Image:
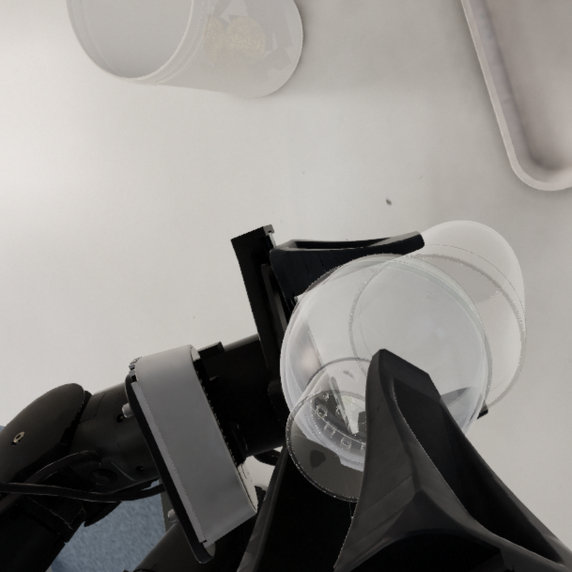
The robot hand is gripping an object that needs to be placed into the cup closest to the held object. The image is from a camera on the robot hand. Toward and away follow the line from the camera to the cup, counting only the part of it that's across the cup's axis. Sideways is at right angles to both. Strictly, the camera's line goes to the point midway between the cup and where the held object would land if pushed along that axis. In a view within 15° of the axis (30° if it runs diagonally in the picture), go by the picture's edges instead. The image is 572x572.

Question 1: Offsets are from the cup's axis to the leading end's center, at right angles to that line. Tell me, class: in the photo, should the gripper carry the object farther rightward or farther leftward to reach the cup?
It should carry it farther rightward.
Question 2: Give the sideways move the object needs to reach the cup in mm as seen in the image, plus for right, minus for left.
+15.8 mm
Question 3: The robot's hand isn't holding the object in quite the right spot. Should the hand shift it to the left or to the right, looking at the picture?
It should shift it to the right.
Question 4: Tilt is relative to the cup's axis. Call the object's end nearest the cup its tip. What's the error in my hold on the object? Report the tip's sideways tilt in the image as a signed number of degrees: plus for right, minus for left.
-5°
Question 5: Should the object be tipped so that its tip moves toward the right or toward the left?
Its tip should move toward the right.
